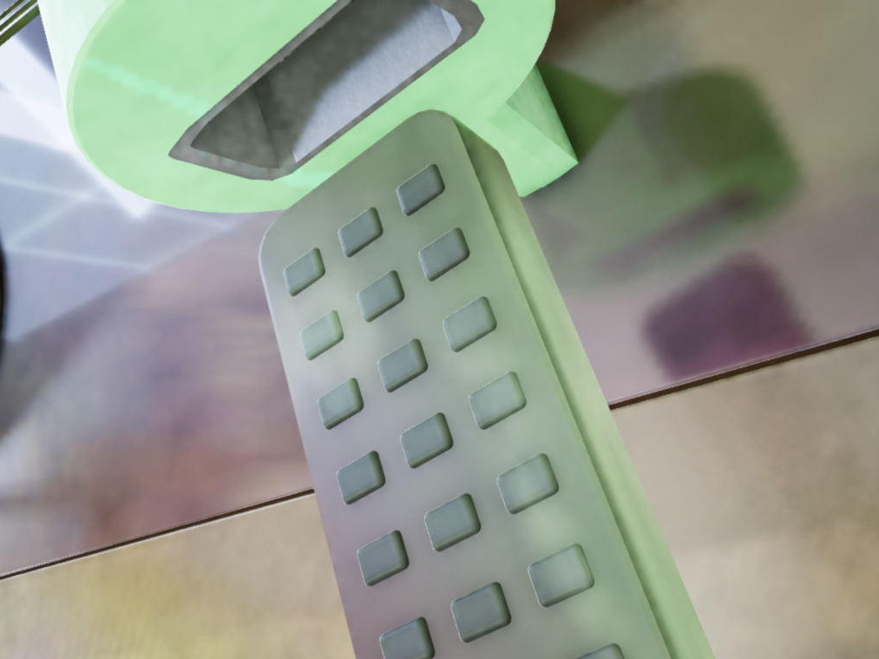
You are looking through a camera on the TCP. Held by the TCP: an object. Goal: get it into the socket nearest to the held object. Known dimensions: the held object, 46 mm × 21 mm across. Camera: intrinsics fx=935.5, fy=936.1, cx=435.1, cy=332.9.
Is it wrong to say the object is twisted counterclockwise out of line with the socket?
Yes

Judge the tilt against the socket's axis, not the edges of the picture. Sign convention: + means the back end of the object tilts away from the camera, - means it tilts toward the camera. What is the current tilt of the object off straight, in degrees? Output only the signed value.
-11

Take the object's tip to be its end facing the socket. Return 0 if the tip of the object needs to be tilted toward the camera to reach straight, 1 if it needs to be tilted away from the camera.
0

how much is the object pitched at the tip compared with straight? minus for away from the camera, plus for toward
-11°

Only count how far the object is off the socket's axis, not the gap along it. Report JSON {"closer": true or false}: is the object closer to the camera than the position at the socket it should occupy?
{"closer": false}

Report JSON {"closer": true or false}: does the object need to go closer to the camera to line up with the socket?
{"closer": true}

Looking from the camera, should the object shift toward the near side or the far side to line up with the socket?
Near side

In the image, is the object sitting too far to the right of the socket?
Yes

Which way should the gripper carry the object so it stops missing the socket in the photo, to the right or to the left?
It should carry it to the left.

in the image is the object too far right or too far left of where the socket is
too far right
